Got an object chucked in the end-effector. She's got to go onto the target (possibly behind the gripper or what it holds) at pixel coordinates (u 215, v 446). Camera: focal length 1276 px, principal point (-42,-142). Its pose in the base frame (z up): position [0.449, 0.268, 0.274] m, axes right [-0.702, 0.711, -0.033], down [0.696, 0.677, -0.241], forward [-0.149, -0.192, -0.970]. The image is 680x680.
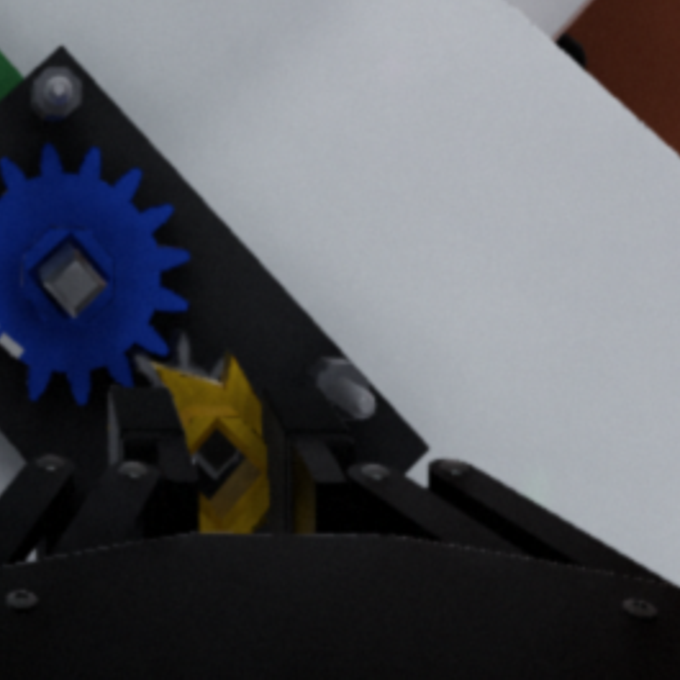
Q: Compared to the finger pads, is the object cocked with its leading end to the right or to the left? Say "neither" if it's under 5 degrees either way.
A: neither

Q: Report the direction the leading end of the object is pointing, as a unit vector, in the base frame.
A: [0.00, 0.00, -1.00]

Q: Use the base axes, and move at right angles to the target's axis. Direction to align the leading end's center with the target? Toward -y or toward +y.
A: +y

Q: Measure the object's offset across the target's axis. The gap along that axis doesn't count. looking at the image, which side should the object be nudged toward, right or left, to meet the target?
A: right

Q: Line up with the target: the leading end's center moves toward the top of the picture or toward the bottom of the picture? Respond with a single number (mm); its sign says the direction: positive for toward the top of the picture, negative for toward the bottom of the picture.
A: 0

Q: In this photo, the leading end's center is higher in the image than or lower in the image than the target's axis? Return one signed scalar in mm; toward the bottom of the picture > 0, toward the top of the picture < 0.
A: 0

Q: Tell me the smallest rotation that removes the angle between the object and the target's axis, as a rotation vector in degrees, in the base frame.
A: [0, 0, 0]

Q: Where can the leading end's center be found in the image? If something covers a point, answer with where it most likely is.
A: (205,455)

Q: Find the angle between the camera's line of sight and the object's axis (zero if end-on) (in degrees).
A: 13.6

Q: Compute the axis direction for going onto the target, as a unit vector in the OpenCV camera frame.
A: [0.03, 0.24, 0.97]

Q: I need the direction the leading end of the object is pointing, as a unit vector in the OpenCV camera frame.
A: [0.03, 0.24, 0.97]

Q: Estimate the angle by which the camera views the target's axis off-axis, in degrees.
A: 13.6

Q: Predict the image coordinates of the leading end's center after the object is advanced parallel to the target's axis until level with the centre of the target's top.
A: (196,443)

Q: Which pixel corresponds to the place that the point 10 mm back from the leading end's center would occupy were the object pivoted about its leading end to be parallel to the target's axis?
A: (215,469)
